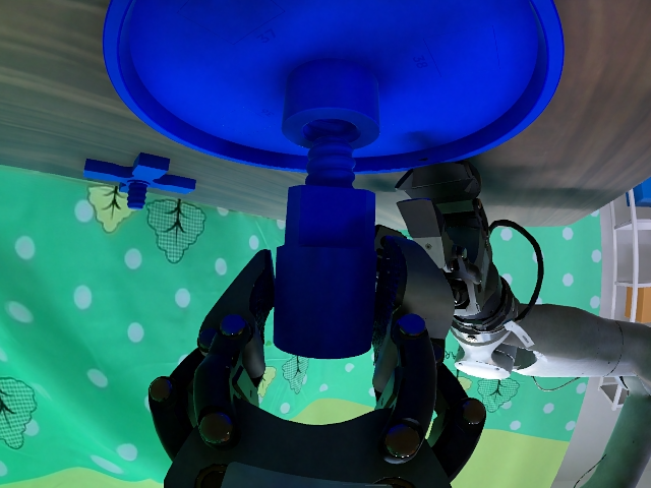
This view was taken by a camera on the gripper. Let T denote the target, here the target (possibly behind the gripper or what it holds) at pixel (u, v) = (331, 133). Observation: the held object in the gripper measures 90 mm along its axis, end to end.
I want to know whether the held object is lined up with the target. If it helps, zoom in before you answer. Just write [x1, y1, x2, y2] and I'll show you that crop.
[170, 70, 450, 350]
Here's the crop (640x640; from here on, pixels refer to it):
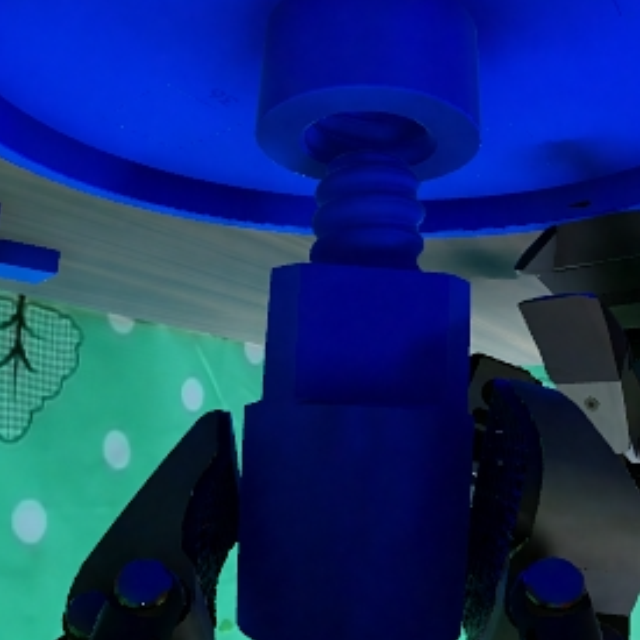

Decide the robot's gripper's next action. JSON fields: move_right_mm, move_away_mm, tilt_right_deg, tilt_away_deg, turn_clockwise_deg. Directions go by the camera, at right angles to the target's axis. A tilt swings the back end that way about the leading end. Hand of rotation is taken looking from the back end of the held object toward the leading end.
{"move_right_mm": -0.4, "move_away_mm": -7.0, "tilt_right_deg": 1, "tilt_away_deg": 0, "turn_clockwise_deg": 0}

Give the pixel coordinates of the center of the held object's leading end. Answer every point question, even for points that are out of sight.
(370, 167)

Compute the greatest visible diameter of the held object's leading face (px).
88 px

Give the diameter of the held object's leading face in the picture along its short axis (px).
35 px

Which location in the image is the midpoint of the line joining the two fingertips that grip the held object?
(359, 426)

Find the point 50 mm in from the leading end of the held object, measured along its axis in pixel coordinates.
(358, 415)

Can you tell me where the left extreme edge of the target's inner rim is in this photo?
(301, 143)

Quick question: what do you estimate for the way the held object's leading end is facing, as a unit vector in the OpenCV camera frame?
[0.05, -1.00, 0.07]

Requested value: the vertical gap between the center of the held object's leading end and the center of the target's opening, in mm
1.7 mm

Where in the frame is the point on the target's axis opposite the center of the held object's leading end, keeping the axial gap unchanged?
(368, 152)

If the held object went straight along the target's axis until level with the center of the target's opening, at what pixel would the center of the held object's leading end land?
(370, 159)
